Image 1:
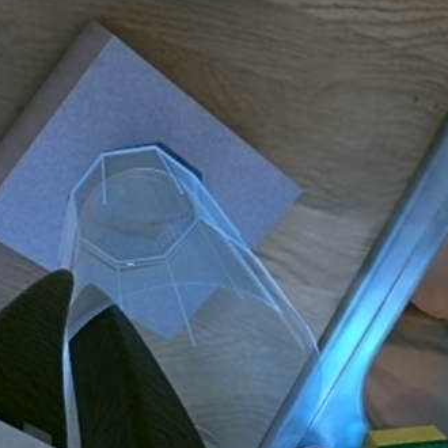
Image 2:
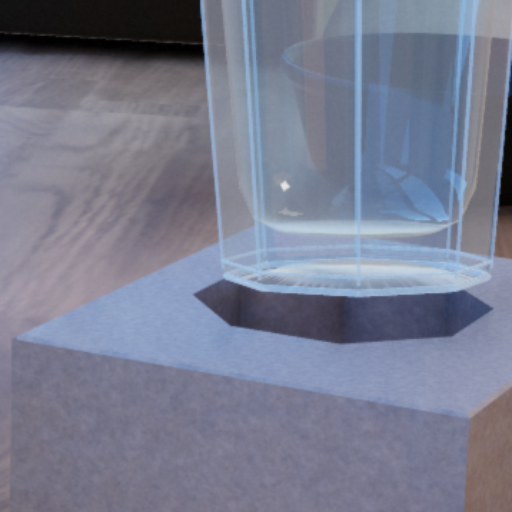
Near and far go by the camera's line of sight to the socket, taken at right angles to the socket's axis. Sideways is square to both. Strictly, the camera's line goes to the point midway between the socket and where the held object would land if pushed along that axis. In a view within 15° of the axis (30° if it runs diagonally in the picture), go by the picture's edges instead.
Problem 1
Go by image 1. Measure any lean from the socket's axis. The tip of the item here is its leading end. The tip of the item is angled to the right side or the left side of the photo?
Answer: It is angled to the right side.
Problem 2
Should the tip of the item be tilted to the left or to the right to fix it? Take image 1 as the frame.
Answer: The tip should be tilted to the left.
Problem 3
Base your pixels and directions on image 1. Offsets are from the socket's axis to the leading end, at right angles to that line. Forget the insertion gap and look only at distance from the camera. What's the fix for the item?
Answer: Move it away from the camera.
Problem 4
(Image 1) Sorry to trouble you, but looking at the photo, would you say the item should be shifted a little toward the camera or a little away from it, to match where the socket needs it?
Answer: away
